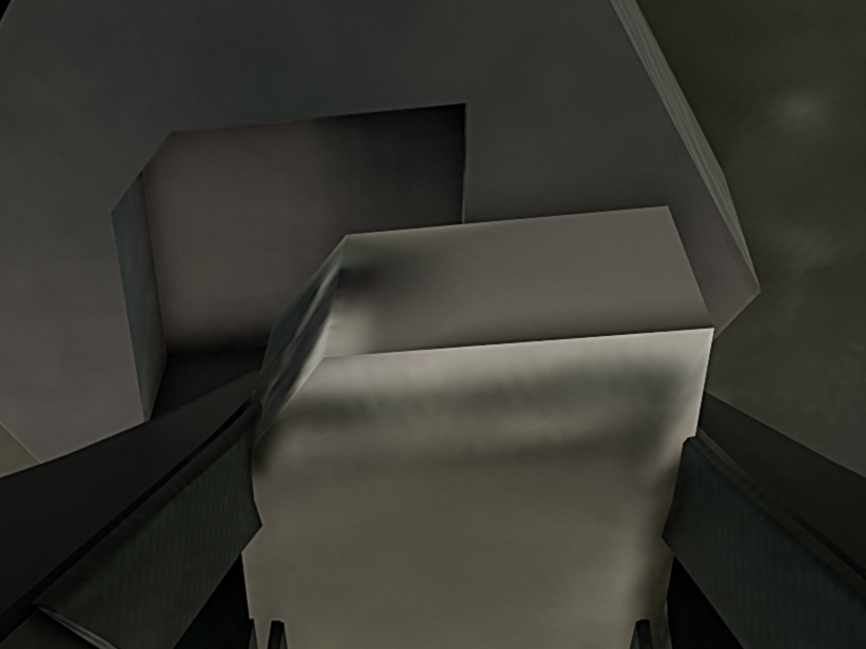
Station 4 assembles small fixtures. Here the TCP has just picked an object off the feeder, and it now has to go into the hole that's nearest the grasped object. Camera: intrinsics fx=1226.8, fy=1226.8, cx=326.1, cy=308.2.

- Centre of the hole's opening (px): (288, 286)
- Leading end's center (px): (455, 409)
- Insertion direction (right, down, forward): [0.09, -0.61, 0.79]
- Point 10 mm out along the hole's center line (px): (276, 346)
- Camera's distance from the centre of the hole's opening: 12.8 cm
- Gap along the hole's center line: 20.9 mm
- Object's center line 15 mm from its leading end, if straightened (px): (454, 537)
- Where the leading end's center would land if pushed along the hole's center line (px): (456, 271)
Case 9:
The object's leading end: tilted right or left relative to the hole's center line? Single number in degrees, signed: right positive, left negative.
1
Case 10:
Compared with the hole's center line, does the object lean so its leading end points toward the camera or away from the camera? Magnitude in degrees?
9 degrees away
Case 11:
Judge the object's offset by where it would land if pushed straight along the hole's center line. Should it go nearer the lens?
No
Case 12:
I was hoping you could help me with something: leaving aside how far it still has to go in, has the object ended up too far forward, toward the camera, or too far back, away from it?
forward
